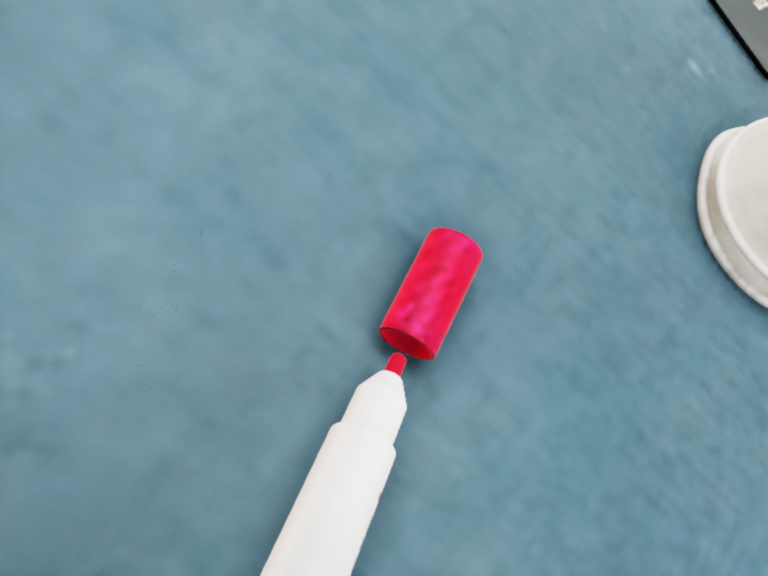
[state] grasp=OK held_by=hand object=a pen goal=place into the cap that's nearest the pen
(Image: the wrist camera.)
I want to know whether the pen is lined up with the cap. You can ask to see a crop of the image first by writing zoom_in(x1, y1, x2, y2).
zoom_in(290, 250, 510, 470)
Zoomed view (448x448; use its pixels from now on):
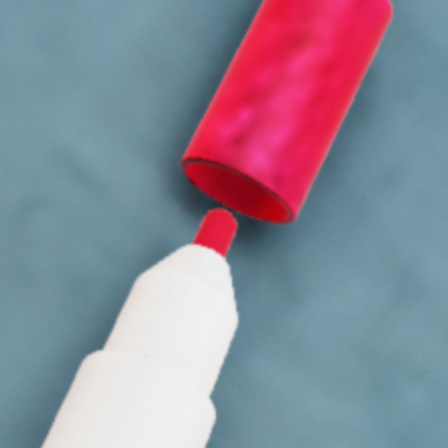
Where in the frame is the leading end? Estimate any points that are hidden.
(224, 214)
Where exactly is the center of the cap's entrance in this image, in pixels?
(236, 192)
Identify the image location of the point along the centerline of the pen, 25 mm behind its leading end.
(144, 400)
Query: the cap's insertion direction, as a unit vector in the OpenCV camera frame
[0.44, -0.82, 0.36]
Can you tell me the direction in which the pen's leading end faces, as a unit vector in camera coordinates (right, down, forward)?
[0.34, -0.67, 0.66]
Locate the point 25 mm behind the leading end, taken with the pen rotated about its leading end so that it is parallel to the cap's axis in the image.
(123, 416)
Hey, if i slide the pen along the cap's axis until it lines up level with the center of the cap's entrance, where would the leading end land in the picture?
(242, 177)
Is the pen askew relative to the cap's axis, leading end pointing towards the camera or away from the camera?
away
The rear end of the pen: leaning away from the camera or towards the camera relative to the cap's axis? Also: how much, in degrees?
towards, 20°
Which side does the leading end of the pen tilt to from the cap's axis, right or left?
left
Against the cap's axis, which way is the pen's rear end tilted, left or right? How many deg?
right, 3°
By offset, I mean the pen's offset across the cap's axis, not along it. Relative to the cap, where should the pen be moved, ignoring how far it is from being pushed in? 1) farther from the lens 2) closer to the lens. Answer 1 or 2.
1
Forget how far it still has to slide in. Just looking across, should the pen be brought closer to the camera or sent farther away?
farther away
